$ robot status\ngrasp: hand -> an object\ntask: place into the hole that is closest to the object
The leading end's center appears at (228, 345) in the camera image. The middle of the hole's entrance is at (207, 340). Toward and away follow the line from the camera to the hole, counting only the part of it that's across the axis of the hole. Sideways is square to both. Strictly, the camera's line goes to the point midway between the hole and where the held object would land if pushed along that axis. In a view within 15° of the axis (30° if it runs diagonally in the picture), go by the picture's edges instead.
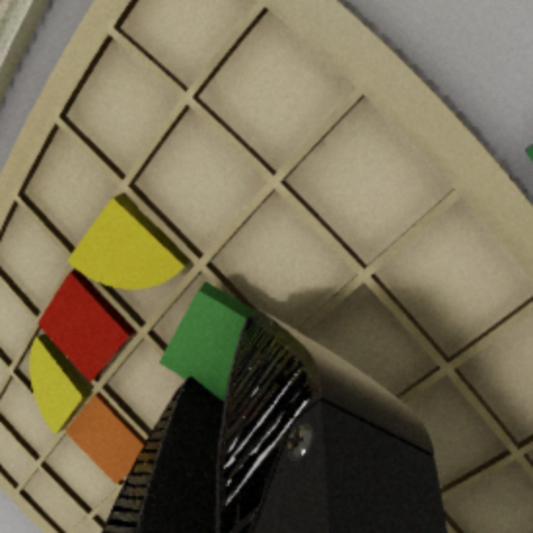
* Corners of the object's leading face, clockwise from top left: (204, 280), (298, 337), (249, 402), (165, 352)
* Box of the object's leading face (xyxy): [165, 280, 298, 402]
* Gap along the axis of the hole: 5.7 mm
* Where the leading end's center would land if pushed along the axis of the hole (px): (237, 336)
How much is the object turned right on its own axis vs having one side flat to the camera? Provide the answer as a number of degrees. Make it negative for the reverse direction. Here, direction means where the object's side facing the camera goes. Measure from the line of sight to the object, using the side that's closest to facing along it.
4
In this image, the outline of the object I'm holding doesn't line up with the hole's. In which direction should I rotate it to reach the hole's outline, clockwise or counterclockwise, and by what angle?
Clockwise, 11°.
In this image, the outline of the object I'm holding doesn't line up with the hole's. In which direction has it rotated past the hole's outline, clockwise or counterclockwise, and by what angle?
Counterclockwise, 11°.
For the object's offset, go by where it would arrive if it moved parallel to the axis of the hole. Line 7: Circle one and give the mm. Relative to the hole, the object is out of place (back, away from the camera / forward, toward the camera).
Forward, toward the camera, 8.2 mm
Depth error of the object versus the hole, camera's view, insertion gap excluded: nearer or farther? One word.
nearer
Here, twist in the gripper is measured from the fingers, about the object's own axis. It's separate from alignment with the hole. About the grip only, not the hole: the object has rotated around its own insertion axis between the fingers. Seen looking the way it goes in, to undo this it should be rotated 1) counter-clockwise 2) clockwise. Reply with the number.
2
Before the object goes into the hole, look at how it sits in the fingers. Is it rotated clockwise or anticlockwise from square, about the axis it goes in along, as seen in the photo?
It's rotated anticlockwise from square.
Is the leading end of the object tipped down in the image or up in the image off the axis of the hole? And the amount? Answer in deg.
Up, 11 degrees
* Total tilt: 11 degrees
